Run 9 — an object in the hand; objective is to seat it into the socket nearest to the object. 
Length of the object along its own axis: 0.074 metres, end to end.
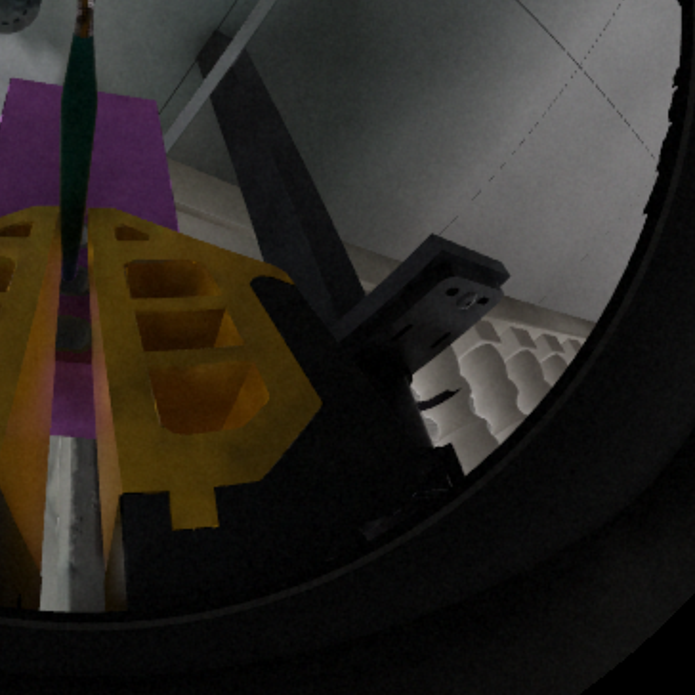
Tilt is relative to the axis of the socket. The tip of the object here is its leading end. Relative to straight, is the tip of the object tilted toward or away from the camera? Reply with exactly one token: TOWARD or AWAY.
AWAY
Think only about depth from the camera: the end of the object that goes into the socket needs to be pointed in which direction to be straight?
Toward the camera
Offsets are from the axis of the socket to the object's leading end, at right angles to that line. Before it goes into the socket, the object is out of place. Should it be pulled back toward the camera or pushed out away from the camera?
Pushed out
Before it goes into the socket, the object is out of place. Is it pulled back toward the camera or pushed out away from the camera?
Pulled back
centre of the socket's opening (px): (68,279)
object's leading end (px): (68,279)
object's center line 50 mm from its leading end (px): (78,117)
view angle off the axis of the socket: 40 deg
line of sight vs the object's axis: 26 deg
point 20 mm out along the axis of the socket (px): (84,213)
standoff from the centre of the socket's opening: 2.2 mm
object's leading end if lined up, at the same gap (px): (69,273)
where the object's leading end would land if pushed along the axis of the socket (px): (66,285)
